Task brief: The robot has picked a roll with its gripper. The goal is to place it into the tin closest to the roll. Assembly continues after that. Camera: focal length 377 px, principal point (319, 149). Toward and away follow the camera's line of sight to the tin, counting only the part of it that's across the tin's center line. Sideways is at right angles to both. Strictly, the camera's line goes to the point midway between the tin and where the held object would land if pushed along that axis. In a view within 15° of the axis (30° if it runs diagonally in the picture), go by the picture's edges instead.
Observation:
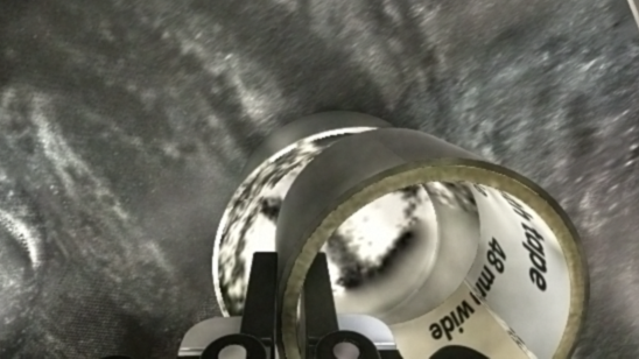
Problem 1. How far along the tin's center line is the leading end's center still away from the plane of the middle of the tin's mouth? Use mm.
7 mm

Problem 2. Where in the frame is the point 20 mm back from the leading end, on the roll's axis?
(403, 262)

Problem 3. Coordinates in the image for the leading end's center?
(387, 237)

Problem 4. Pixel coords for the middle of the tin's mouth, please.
(356, 266)

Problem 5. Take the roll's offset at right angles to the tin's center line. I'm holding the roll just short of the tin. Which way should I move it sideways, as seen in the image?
Left.

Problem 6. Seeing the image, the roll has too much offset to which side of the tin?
The right

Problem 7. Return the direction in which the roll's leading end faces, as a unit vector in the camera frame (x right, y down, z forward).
[-0.10, -0.20, 0.98]

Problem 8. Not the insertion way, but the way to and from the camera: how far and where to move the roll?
10 mm farther from the camera

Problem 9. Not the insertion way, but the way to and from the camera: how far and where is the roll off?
10 mm too close to the camera

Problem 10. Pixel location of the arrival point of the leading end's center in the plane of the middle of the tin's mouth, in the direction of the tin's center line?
(382, 229)
